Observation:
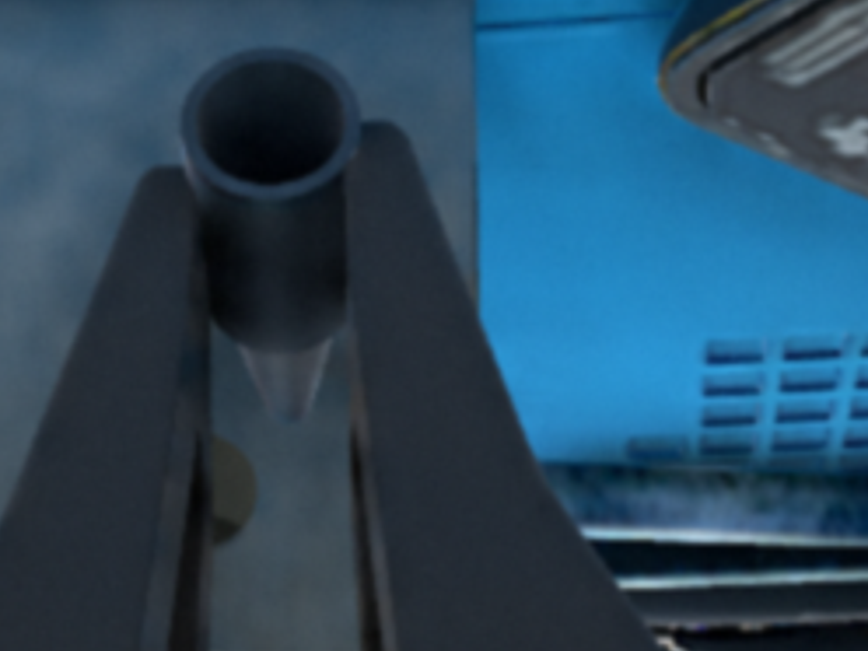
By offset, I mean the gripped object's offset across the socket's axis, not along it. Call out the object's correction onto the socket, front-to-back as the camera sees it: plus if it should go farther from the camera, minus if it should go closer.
-3.5 mm
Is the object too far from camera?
Yes
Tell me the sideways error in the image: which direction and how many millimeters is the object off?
Right, 7.7 mm
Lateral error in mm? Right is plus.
7.7 mm
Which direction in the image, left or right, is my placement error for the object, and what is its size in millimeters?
Right, 7.7 mm
